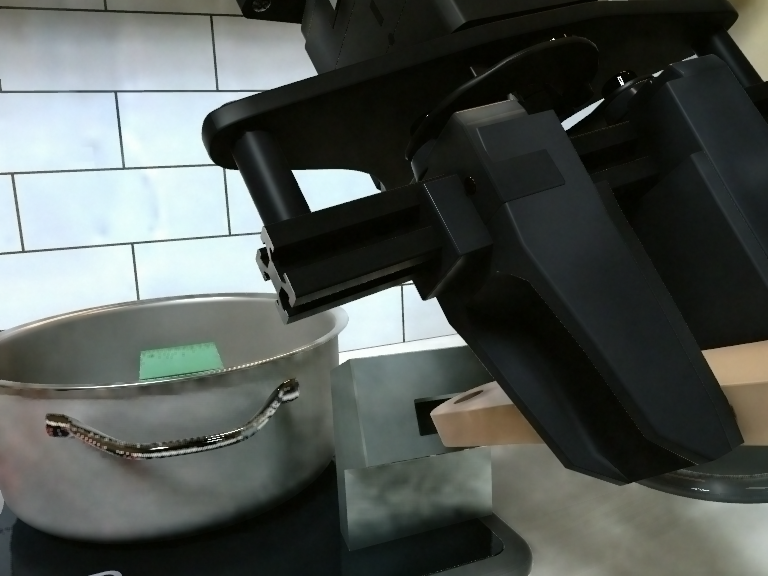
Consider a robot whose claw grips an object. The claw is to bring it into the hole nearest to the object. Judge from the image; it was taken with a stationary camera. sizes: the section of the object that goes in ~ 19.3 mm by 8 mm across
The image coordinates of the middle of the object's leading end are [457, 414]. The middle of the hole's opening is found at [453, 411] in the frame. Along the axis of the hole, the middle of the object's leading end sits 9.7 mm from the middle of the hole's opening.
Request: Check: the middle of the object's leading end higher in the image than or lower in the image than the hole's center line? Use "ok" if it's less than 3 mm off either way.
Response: ok

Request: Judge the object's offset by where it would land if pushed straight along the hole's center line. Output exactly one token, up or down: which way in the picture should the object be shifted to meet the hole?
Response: up

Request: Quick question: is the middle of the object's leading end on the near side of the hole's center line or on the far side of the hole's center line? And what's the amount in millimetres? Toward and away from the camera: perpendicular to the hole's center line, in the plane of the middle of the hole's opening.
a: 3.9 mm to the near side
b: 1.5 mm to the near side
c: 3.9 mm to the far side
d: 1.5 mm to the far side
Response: a

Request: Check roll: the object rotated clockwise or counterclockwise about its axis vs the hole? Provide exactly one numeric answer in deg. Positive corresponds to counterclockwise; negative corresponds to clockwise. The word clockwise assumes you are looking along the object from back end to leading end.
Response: 17

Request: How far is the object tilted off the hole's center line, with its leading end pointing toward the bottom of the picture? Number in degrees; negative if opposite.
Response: -4

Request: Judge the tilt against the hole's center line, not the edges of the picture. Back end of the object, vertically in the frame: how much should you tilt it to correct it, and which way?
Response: 4°, up

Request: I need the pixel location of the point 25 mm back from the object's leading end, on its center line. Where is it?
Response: [510, 410]

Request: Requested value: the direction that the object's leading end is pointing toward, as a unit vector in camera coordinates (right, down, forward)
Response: [-0.34, 0.20, 0.92]

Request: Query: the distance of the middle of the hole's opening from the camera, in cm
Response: 17.8 cm

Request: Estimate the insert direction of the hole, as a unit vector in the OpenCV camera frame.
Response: [-0.33, 0.27, 0.91]

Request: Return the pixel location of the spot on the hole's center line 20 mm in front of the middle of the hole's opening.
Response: [490, 403]

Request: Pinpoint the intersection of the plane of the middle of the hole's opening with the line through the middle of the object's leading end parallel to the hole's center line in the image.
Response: [440, 417]

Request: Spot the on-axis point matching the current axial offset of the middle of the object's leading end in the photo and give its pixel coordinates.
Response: [470, 407]
